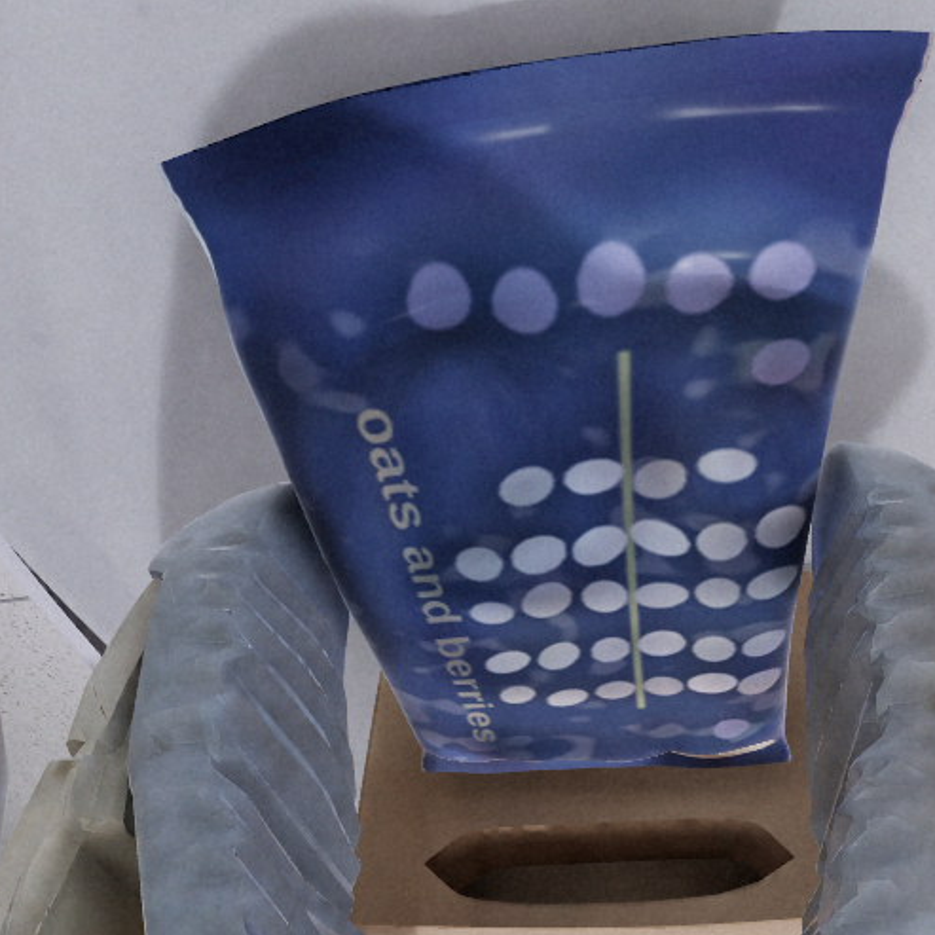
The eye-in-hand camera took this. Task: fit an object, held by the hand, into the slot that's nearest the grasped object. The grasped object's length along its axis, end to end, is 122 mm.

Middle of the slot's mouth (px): (607,862)
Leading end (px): (604,770)
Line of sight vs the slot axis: 20°
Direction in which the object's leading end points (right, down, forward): [0.05, 0.63, 0.77]
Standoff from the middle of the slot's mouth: 8.3 mm
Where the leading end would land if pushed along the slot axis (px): (606,789)
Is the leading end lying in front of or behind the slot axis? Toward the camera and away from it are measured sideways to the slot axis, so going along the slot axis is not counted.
Behind
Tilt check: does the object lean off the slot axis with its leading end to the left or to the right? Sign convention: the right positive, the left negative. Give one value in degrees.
+1
